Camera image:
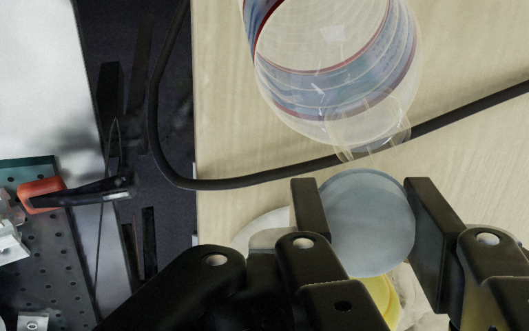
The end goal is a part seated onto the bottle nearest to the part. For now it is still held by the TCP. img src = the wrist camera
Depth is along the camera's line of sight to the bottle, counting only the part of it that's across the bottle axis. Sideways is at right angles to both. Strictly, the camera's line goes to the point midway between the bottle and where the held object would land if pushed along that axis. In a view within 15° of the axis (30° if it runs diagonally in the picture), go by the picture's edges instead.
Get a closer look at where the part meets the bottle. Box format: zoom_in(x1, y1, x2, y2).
zoom_in(250, 90, 470, 310)
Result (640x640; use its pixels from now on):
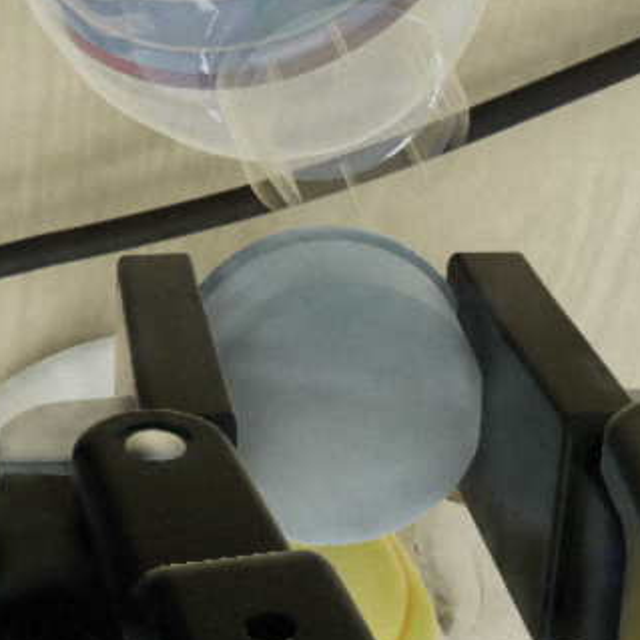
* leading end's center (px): (317, 363)
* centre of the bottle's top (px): (358, 143)
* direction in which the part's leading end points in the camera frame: [-0.02, -0.37, 0.93]
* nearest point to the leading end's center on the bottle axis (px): (443, 339)
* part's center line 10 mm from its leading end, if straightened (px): (345, 441)
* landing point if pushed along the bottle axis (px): (247, 165)
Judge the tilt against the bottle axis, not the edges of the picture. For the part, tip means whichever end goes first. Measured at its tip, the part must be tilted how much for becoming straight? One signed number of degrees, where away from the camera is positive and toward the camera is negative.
-21°
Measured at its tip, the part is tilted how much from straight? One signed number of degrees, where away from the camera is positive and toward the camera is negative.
+21°
